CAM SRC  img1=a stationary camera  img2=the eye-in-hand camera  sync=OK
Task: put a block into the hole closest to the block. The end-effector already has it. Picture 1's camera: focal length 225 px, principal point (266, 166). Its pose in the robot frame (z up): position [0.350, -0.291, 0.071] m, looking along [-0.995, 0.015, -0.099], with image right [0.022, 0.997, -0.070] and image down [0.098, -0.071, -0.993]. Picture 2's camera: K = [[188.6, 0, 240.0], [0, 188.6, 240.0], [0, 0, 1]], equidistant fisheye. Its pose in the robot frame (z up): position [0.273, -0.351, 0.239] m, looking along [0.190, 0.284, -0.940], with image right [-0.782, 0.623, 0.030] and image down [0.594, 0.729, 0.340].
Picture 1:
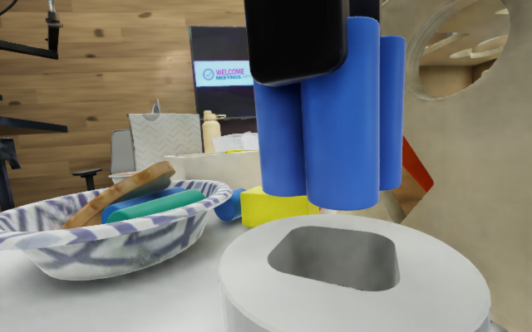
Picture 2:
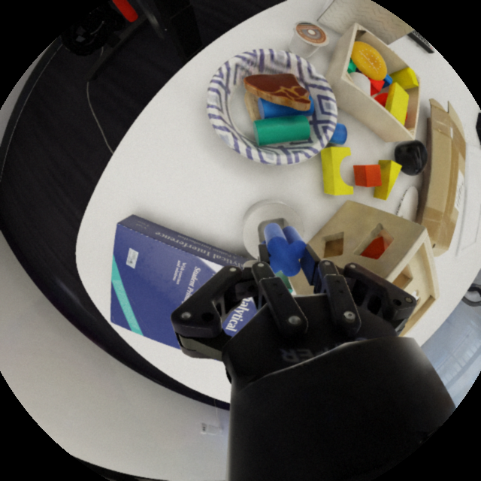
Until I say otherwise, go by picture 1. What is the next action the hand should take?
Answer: Tilt the block's rear end 5° away from the camera, pivoting on its leading end. Turn it 20° counterclockwise, as seen from its rear end. Move the block 1 mm toward the camera. Then push it straight in.
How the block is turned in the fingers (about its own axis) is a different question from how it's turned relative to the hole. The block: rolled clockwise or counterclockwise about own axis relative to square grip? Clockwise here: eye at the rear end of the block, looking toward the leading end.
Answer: clockwise
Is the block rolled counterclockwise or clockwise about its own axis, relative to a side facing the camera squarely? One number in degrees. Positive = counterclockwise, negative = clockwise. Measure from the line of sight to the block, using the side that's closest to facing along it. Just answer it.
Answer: -32
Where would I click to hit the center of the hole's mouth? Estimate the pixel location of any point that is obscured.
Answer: (332, 249)
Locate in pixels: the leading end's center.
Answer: (329, 185)
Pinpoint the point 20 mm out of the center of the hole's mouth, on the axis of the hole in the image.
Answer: (329, 189)
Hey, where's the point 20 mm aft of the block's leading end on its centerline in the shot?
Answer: (327, 123)
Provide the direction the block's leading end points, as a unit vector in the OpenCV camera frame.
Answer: [0.08, 0.98, 0.18]
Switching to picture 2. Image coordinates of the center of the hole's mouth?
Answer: (274, 234)
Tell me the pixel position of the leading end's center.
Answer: (278, 240)
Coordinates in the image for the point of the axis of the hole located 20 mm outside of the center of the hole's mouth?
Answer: (277, 240)
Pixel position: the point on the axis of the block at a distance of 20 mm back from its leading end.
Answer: (281, 248)
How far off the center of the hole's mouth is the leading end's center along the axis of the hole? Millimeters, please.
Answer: 21 mm
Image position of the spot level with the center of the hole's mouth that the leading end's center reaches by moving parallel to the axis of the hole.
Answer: (274, 234)
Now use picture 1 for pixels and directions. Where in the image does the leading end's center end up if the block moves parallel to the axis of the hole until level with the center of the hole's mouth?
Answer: (331, 248)
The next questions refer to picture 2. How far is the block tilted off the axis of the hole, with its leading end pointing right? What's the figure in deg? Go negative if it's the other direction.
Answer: 4
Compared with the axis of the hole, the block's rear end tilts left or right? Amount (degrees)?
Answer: left, 4°
